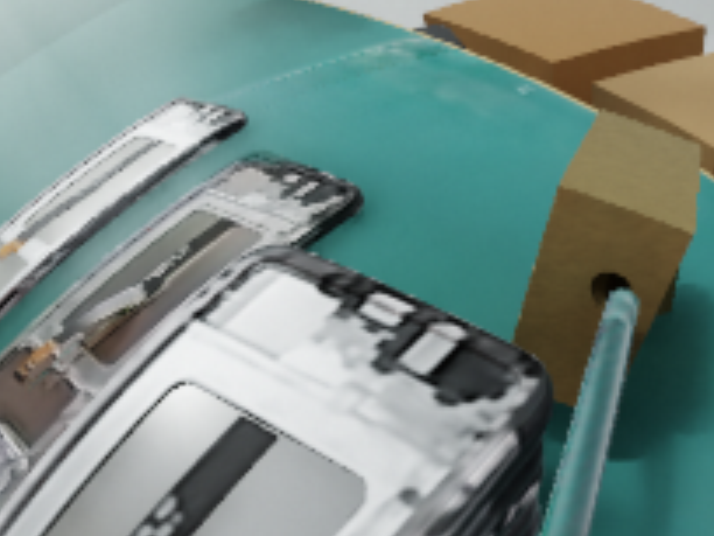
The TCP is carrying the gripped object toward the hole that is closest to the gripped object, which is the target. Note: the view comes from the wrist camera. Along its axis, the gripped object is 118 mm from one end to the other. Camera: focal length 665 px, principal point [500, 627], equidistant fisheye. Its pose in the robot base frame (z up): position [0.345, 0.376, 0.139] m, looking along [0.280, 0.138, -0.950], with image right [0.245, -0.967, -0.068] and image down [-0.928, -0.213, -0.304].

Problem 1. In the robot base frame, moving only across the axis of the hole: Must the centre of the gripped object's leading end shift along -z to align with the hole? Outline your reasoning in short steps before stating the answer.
Move right ≈ -2.6 mm, along [-0.02, -0.99, -0.11]
Move to the far side ≈ 1.7 mm, along [-0.21, 0.11, -0.97]
z: -2.6 × -0.11 + 1.7 × -0.97 = -1.4 mm
Final answer: Yes
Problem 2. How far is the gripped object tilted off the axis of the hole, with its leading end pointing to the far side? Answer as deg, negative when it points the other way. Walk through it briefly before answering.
Leading end at [624, 301]
30 mm back along its center line: [595, 422]
If it were straight, that would be at [598, 407]
The difference has a component of 16.6 px to the far side
At about 5.05 px/mm, that's 16.6 / 5.05 = 3.3 mm
Its back end leans asin(3.3 / 30) = 6° that way, so its leading end points to the near side
Final answer: -6
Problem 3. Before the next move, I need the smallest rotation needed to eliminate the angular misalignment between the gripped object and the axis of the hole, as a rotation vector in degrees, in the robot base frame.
[0, 6, 0]
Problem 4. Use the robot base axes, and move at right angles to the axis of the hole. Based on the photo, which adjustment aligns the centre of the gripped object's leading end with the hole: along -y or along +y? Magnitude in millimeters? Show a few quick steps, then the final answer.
Move right ≈ -2.6 mm, along [-0.02, -0.99, -0.11]
Move to the far side ≈ 1.7 mm, along [-0.21, 0.11, -0.97]
y: -2.6 × -0.99 + 1.7 × 0.11 = 2.8 mm
Final answer: +y, 2.8 mm
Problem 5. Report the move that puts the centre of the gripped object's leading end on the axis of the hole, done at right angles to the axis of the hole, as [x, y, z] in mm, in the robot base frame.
[-0.3, 2.8, -1.3]
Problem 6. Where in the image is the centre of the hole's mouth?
[611, 292]
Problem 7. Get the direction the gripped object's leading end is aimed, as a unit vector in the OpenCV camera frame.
[0.26, -0.89, 0.37]
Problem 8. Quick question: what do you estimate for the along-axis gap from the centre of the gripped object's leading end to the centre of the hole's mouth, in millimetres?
4.3 mm
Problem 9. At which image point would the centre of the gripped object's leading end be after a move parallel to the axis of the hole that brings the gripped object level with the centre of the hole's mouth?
[627, 289]
